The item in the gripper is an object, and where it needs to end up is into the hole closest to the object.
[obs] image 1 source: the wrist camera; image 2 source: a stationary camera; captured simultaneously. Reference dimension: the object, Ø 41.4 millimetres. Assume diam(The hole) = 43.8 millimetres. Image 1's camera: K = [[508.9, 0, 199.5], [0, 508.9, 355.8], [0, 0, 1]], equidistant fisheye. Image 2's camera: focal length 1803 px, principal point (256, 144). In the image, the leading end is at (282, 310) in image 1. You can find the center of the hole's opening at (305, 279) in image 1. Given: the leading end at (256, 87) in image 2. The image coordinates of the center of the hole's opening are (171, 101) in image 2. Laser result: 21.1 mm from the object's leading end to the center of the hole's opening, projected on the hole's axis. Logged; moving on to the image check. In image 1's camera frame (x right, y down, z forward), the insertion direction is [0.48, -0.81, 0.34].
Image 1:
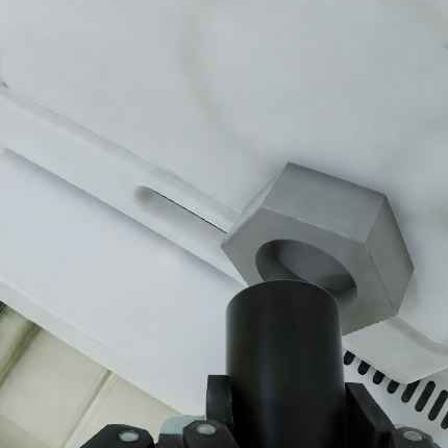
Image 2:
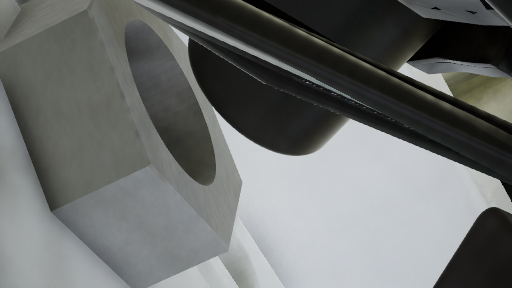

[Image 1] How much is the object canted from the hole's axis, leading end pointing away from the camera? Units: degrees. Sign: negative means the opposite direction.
7.1

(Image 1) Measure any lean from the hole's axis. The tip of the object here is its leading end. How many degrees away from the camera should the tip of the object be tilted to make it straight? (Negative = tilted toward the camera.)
-7.1°

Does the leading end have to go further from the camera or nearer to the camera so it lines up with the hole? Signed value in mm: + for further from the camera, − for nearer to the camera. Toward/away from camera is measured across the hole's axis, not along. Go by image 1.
6.8

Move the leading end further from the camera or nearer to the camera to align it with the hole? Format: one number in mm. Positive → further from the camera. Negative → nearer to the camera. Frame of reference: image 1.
6.8

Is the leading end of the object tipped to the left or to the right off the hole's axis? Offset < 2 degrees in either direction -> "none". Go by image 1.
left

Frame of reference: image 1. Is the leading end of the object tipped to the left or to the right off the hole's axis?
left
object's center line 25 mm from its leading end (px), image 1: (284, 373)
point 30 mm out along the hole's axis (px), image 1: (273, 340)
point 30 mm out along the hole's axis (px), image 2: (283, 48)
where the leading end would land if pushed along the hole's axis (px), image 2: (177, 125)
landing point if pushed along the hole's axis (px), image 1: (304, 267)
